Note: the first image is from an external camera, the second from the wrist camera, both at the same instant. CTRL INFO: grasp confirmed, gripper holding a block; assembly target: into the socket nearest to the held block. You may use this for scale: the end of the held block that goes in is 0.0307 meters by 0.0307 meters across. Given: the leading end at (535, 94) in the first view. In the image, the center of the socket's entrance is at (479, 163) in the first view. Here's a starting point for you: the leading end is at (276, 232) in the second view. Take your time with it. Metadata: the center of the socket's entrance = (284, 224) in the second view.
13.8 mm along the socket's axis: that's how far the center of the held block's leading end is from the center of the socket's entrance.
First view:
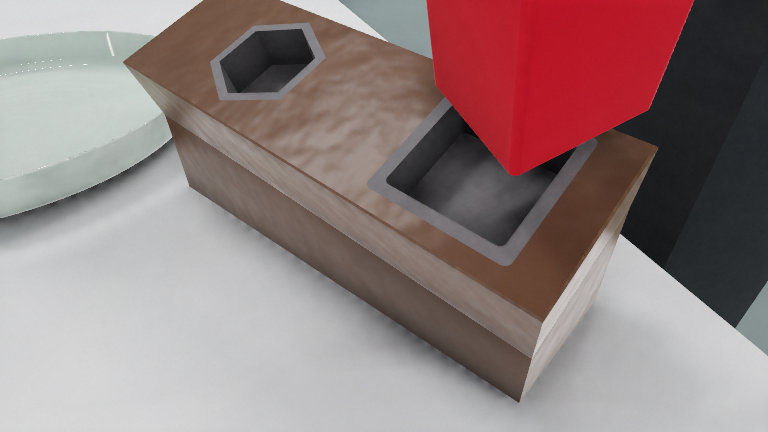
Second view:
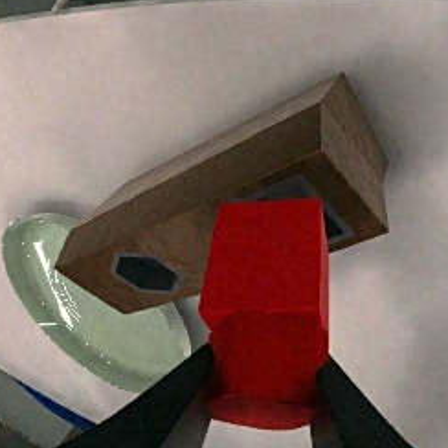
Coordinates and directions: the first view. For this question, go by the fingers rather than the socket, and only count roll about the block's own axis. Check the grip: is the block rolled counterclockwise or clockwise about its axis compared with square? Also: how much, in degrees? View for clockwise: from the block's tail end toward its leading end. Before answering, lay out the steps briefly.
Across its leading end, its midline runs from (469, 127) to (599, 63)
Square in the fingers, that would run from (462, 116) to (608, 72)
So it's rolled about 12° counterclockwise
Answer: 12° counterclockwise
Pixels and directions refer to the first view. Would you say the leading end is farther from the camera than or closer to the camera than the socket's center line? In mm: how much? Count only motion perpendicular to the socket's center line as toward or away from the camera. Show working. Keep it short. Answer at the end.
The first view: leading end at (535, 94), socket at (479, 163)
The second view: leading end at (276, 232), socket at (284, 224)
Let g be the gap along the axis, d the offset away from the first view's camera, and s the offset to the right in the first view
s ≈ 10.8 mm
In the first view it looks 13.5 mm out along the axis: 0.61 g + 0.79 d - 0.06 s = 13.5
In the second view it looks 2.8 mm out along the axis: 0.78 g - 0.25 d - 0.57 s = 2.8
Solving: g = 13.8 mm, d = 7.2 mm
Answer: 7.2 mm farther
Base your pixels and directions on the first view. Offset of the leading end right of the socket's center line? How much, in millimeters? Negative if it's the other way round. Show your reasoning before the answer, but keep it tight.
Leading end at (535, 94), socket at (479, 163)
Gap along the axis ≈ 13.8 mm
Pushed straight in, it lands at (529, 139)
Its miss has a component of 49.1 px right
Scale that way ≈ 4.53 px/mm
Offset = 49.1 / 4.53 = 10.8 mm
Answer: 10.8
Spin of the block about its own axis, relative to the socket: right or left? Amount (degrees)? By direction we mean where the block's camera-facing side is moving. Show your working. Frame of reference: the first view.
Across its leading end, its midline runs from (469, 127) to (599, 63)
Matched to the socket, that would run from (493, 145) to (572, 49)
So it's rolled about 25° left
Answer: 25° left
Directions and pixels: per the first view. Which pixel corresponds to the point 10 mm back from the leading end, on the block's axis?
(540, 55)
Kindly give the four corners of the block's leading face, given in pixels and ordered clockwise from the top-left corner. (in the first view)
(433, 83), (553, 25), (653, 108), (512, 179)
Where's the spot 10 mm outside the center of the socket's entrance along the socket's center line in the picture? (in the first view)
(478, 133)
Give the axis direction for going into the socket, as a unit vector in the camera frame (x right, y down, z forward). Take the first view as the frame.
[0.18, 0.52, 0.83]
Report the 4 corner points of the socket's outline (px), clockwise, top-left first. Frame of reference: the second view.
(223, 214), (297, 182), (344, 233), (274, 258)
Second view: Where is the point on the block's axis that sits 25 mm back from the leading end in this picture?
(270, 301)
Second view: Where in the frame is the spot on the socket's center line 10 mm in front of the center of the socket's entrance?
(283, 246)
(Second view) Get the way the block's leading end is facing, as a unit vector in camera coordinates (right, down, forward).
[0.07, -0.65, 0.76]
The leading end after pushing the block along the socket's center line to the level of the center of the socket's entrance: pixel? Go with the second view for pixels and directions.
(279, 200)
